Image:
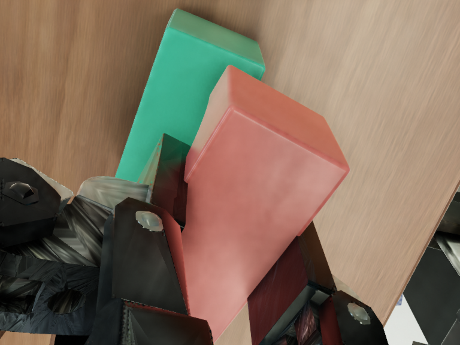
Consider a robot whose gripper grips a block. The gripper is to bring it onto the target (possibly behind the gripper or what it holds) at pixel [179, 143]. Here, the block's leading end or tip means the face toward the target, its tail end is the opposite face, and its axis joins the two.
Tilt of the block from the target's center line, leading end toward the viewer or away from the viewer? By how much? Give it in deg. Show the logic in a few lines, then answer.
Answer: Leading end at [219, 180]
20 mm back along its center line: [220, 222]
If it were straight, that would be at [220, 222]
The difference has a component of 0.3 px away from the viewer
At about 3.47 px/mm, that's 0.3 / 3.47 = 0.1 mm
Its tail end leans asin(0.1 / 20) = 0° that way
Answer: 0 degrees

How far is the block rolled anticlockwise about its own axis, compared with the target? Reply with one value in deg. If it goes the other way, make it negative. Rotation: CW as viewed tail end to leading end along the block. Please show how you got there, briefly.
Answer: Across its leading end, its midline runs from [172, 157] to [264, 202]
Matched to the target, that would run from [169, 163] to [267, 197]
So it's rolled about 8° clockwise
Answer: -8

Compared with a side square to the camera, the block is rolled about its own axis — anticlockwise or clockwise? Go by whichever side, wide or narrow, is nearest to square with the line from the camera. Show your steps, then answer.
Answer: Across its leading end, its midline runs from [172, 157] to [264, 202]
Square to the camera, that would run from [166, 181] to [272, 180]
So it's rolled about 30° clockwise
Answer: Clockwise

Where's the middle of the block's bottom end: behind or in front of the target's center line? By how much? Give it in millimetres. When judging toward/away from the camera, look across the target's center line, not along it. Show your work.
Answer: Leading end at [219, 180], target at [179, 143]
Gap along the axis ≈ 9.9 mm
Pushed straight on, it lands at [219, 163]
Its miss has a component of 17.7 px away from the viewer
Scale that way ≈ 3.08 px/mm
Offset = 17.7 / 3.08 = 5.7 mm
Answer: 5.7 mm behind
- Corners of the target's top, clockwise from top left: [164, 25], [268, 67], [191, 237], [102, 209]
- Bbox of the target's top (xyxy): [102, 25, 268, 237]
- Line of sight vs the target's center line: 26 degrees
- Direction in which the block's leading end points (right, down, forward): [-0.02, -0.48, 0.87]
